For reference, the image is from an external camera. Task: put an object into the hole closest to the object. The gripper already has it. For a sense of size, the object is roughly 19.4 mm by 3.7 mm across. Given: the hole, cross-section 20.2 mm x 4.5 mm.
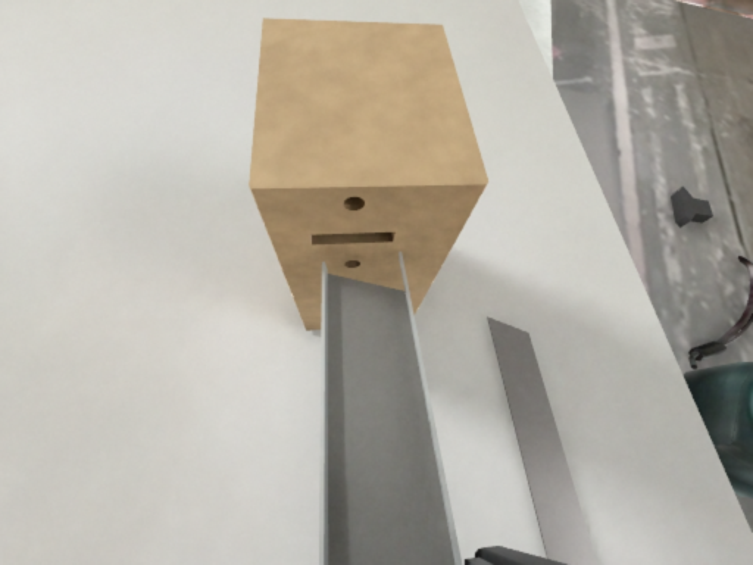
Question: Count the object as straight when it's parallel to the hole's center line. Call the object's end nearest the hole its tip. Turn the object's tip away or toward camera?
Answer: toward
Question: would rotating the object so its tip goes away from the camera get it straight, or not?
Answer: no
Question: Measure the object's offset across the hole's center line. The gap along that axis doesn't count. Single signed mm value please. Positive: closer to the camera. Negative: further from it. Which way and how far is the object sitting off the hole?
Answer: -3
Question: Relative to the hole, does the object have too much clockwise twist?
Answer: No.
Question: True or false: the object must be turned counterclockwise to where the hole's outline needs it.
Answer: False
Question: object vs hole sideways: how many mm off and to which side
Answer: 2 mm, right
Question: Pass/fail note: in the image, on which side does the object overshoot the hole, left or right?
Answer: Right
